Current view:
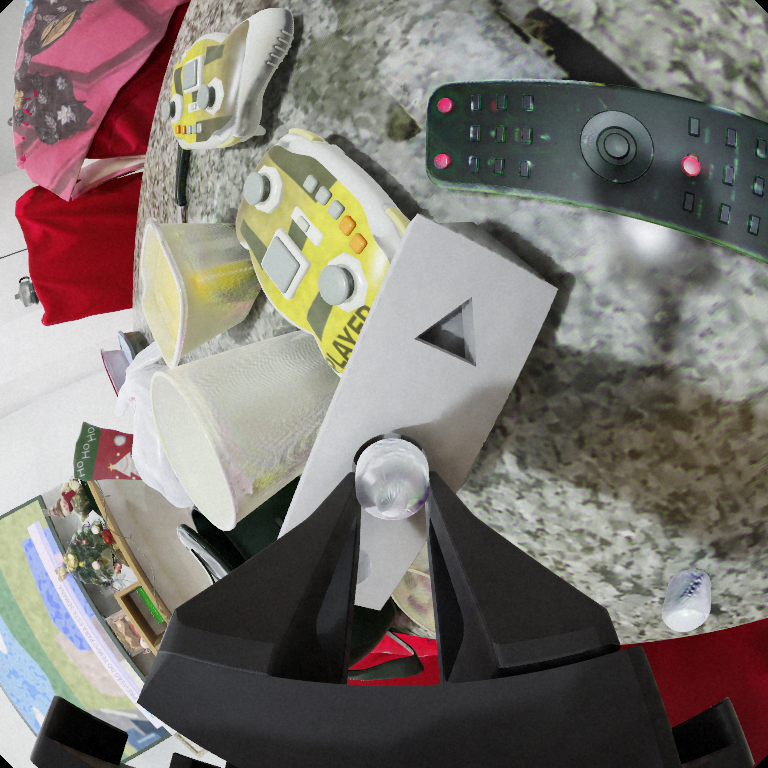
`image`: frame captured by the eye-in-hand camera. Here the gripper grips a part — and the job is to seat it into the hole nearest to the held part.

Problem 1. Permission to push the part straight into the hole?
Not yet. Tilt the part's back end 6 degrees right, pivoting on its leading end. Move the part 2.7 mm to the far side. Then push it straight in.
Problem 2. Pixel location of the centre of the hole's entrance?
[390, 468]
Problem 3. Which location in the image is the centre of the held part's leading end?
[392, 469]
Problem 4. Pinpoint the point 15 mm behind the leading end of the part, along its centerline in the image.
[391, 494]
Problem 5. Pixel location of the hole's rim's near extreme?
[384, 433]
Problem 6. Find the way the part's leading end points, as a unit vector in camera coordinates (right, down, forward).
[0.03, -0.26, 0.96]
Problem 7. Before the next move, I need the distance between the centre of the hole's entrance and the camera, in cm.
12.5 cm
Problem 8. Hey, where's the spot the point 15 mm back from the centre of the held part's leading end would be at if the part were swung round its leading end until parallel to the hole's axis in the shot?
[397, 494]
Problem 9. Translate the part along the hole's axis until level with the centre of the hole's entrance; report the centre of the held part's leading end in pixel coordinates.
[390, 461]
